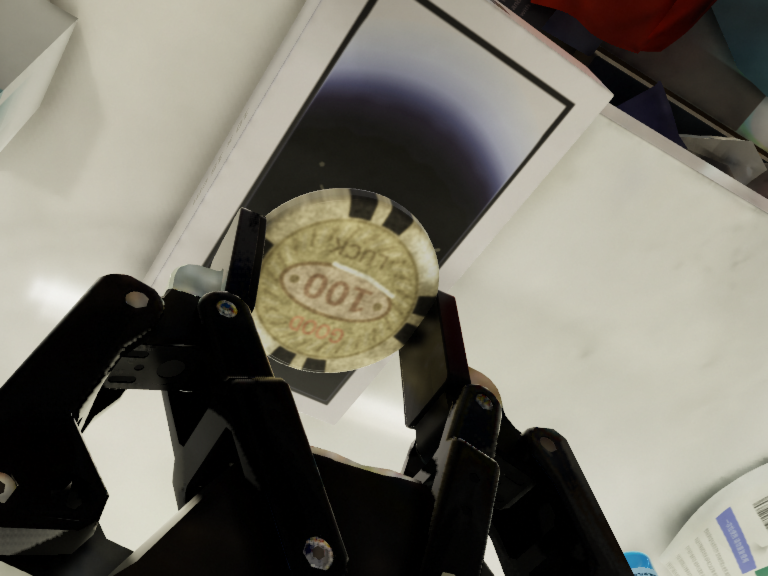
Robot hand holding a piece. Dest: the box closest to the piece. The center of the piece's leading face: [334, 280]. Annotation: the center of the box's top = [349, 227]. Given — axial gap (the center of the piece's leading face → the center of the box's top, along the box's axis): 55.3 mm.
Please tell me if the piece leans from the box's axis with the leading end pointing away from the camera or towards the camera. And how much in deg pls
away, 1 degree
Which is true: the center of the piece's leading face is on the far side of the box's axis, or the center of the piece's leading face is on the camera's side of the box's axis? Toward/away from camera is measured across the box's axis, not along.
camera's side
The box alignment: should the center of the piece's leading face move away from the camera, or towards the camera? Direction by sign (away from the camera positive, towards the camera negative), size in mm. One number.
15.4
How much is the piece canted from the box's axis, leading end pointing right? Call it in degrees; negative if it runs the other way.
0
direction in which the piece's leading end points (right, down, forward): [-0.10, -0.56, 0.82]
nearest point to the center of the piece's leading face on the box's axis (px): [358, 321]
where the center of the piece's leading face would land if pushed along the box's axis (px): [328, 189]
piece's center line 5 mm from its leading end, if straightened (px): [335, 290]
